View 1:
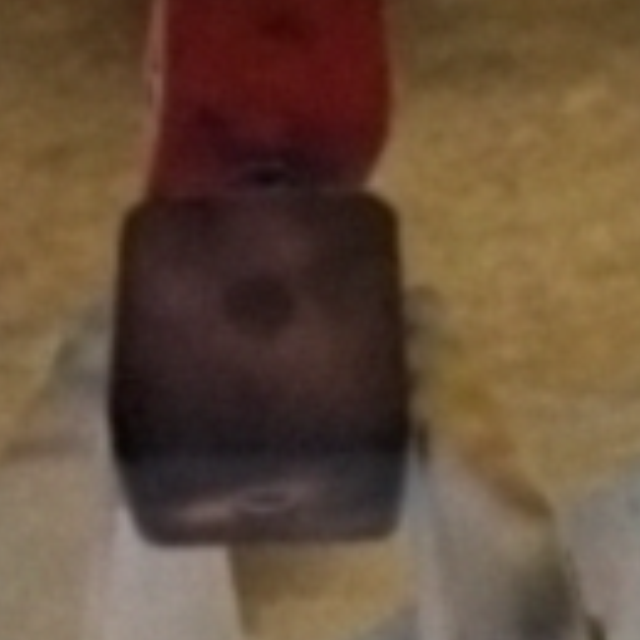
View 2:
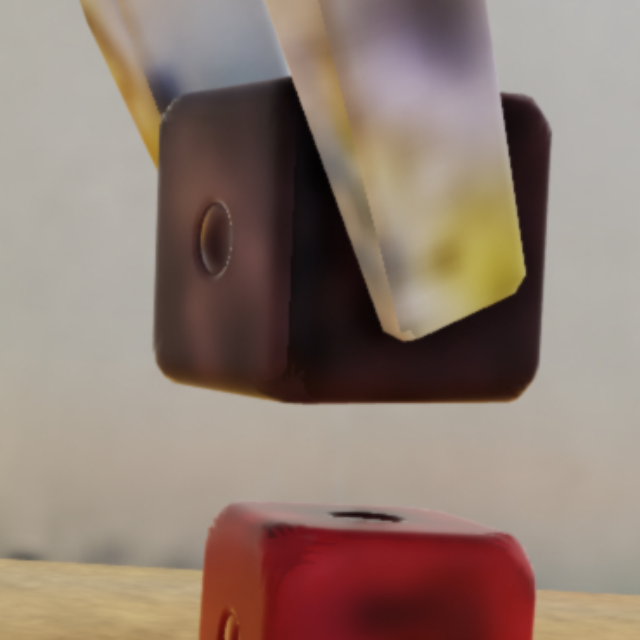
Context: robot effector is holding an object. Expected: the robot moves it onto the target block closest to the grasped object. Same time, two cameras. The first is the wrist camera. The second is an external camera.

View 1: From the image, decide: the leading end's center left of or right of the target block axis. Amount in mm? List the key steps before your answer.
Leading end at (263, 254), target block at (263, 180)
Gap along the axis ≈ 15.0 mm
Pushed straight on, it lands at (261, 161)
Its miss has a component of 1.0 px left
Scale that way ≈ 6.93 px/mm
Offset = 1.0 / 6.93 = 0.1 mm
So: 0.1 mm left

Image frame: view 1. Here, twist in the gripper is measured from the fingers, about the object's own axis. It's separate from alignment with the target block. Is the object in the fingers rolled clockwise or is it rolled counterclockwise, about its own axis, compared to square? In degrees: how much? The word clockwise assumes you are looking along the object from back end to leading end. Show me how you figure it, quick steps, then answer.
Across its leading end, its midline runs from (138, 257) to (389, 251)
Square in the fingers, that would run from (137, 253) to (389, 254)
So it's rolled about 3° counterclockwise
So: 3° counterclockwise

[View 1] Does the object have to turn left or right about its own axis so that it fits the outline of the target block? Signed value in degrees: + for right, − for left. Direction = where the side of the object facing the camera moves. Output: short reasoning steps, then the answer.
Across its leading end, its midline runs from (138, 257) to (389, 251)
Matched to the target block, that would run from (138, 242) to (386, 264)
So it's rolled about 12° left
So: 12

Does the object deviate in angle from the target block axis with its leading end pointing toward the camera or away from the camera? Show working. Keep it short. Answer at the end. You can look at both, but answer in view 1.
If it were straight, the object would be seen about 62° from end-on
It's seen about 59° from end-on
Its back end leans 62 - 59 = 3° toward the camera, so its leading end points away from the camera
So: Away

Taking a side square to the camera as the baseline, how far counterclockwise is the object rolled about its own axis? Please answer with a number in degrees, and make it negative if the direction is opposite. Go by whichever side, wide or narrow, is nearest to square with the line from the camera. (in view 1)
2

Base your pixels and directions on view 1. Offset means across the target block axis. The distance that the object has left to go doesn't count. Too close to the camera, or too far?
Too close.

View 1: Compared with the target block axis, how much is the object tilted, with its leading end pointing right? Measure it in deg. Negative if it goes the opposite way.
1

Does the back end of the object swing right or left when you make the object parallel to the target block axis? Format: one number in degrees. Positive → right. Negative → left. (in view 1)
1

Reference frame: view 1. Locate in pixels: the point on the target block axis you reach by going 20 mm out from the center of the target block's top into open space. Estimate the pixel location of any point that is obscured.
(266, 304)

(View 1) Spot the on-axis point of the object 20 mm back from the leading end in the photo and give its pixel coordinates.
(264, 386)

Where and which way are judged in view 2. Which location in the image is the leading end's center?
(338, 393)

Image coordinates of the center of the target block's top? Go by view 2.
(366, 516)

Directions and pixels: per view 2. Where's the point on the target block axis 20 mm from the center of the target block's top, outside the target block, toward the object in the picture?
(378, 354)

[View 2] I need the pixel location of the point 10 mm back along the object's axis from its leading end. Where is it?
(341, 310)

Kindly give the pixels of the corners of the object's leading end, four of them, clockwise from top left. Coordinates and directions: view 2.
(148, 382), (381, 381), (542, 404), (284, 406)

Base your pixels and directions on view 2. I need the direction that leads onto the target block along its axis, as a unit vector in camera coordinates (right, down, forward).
[-0.07, 1.00, 0.06]

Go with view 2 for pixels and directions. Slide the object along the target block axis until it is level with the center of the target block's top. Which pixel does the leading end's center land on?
(329, 516)

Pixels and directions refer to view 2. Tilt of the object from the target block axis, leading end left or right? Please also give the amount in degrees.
2° right

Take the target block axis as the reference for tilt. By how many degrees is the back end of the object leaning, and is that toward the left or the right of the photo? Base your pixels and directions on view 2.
2°, toward the left.
